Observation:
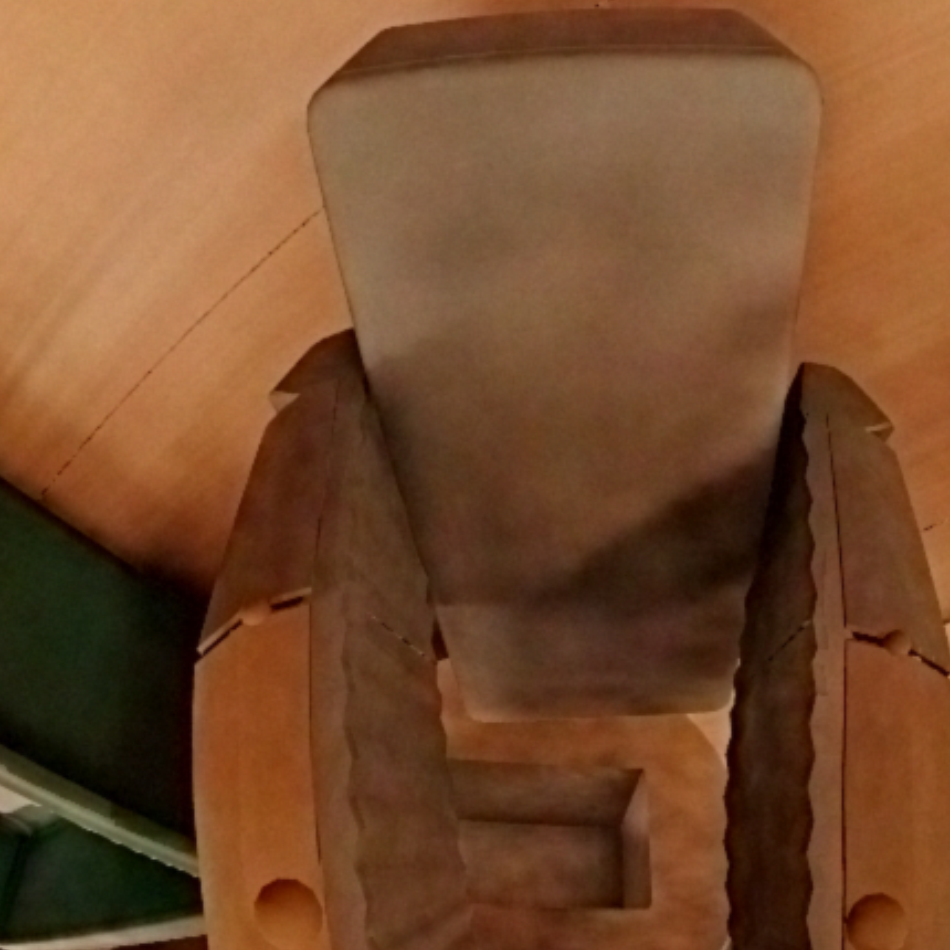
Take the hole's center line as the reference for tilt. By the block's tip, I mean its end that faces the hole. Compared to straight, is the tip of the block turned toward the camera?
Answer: No

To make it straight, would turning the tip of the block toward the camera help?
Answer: Yes

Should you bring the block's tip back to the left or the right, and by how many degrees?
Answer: The left, 9°

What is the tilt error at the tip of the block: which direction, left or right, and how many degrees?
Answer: Right, 9°

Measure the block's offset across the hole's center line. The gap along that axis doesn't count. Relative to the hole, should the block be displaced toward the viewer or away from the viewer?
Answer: Toward the viewer

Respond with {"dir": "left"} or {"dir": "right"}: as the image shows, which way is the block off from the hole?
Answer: {"dir": "right"}
